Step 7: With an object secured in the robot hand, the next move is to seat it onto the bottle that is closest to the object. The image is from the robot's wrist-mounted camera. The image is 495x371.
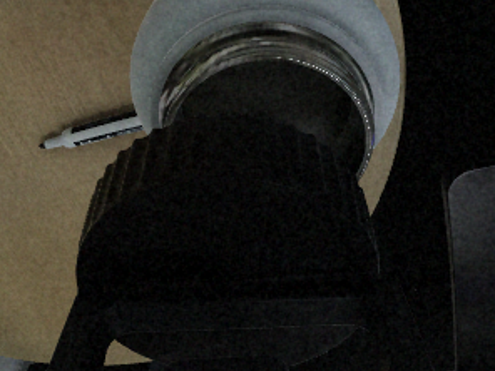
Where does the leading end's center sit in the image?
(228, 233)
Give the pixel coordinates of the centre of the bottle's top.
(268, 149)
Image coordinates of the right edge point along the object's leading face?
(366, 234)
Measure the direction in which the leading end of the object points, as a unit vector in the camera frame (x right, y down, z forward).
[0.02, -0.80, 0.60]
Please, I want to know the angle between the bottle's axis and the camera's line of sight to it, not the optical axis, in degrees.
35 degrees
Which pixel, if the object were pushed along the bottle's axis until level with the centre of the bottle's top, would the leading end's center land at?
(231, 170)
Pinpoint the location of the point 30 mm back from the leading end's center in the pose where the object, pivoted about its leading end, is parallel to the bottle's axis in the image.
(224, 336)
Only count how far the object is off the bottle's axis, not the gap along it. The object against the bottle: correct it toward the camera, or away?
toward the camera
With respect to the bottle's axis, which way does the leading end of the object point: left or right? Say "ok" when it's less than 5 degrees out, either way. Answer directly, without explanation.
ok
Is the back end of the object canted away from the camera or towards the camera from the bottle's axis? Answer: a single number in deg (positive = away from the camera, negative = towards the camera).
-1
